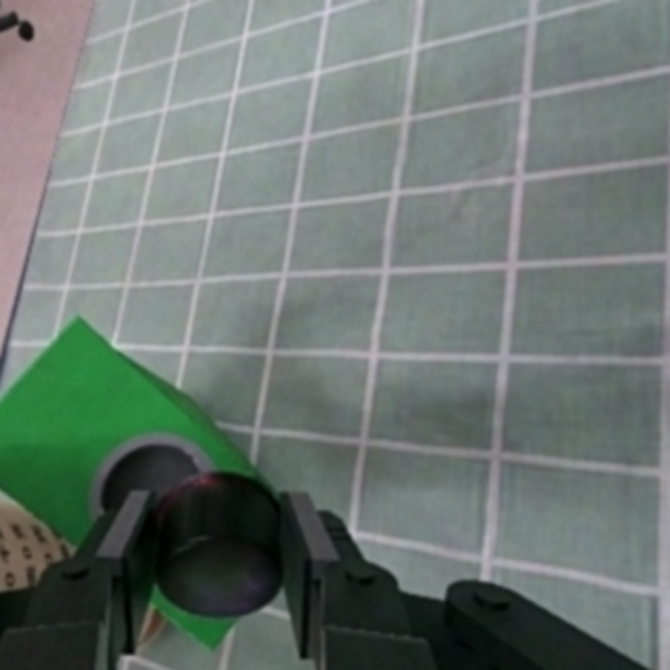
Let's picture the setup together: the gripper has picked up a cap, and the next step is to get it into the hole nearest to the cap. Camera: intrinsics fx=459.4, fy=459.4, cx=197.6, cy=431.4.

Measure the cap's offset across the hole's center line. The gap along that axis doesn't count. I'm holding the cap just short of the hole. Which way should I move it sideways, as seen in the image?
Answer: Left.

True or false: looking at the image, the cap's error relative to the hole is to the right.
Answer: True

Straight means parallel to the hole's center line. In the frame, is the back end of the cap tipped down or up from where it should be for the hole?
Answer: down

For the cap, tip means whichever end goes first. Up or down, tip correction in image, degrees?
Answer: Down 31.7°

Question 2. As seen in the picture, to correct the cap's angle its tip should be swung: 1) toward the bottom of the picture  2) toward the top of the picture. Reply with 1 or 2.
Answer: 1

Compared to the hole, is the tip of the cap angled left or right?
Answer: Right.
